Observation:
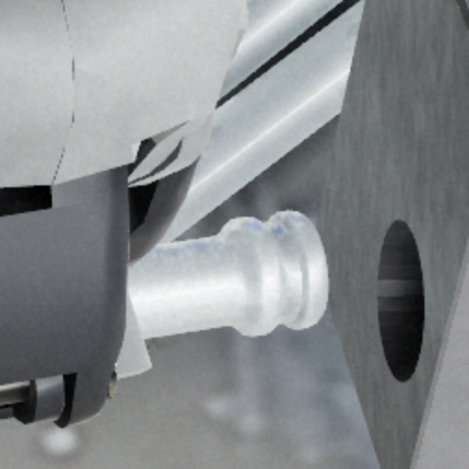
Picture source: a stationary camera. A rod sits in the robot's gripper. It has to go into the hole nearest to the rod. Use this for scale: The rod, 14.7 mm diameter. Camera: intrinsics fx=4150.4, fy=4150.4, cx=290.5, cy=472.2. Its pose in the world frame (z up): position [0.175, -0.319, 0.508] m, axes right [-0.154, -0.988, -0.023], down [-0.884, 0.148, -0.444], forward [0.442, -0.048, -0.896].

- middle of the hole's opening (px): (400, 301)
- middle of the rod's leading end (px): (307, 267)
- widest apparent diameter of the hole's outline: 162 px
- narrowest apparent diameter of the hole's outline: 47 px
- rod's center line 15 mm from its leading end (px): (195, 284)
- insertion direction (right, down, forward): [0.96, -0.04, 0.26]
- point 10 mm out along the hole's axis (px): (322, 303)
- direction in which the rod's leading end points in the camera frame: [0.92, -0.16, 0.36]
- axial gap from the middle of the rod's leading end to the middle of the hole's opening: 9.1 mm
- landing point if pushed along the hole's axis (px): (377, 266)

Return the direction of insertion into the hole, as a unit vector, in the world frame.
[0.00, -0.97, -0.24]

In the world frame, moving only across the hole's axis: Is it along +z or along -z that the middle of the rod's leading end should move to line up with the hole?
+z

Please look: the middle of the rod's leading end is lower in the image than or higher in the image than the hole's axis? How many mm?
4.4 mm higher

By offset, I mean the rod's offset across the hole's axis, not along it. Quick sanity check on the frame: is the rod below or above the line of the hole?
Above

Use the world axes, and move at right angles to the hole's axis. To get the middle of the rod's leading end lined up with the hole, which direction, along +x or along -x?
-x

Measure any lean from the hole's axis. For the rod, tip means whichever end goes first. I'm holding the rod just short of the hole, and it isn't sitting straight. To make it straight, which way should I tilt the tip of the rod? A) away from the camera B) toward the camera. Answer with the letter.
B

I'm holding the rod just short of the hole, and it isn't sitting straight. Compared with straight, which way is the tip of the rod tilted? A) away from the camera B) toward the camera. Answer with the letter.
A

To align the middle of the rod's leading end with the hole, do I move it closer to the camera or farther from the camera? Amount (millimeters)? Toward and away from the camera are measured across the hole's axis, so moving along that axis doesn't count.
9.7 mm closer

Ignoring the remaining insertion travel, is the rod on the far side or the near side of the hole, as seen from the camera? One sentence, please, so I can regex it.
It is on the far side.
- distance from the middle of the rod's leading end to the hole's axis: 10.6 mm
